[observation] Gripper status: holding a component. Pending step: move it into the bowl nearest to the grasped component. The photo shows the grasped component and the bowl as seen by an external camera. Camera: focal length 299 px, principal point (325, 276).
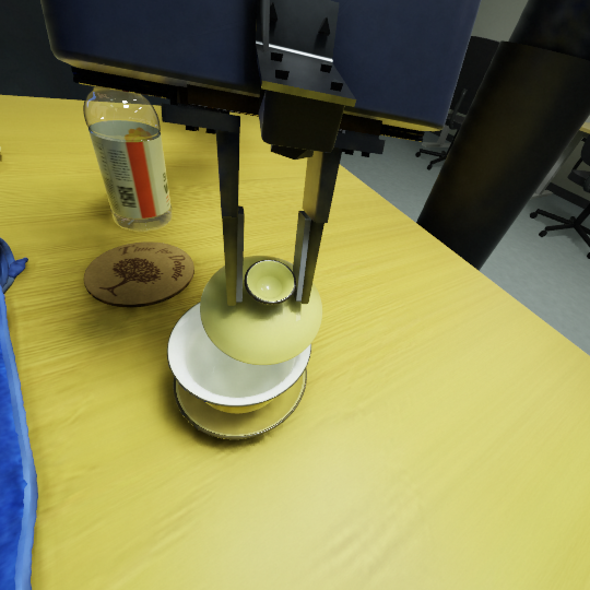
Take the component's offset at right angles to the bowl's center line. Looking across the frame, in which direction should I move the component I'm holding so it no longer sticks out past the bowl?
To the left.

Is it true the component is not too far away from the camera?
No

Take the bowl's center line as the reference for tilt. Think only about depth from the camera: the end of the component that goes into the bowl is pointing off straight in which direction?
Away from the camera

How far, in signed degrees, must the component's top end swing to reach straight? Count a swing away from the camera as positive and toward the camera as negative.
+17°

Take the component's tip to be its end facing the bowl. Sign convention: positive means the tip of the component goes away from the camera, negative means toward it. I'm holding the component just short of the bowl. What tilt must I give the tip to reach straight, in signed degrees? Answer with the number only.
-17

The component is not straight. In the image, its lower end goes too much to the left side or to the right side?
left
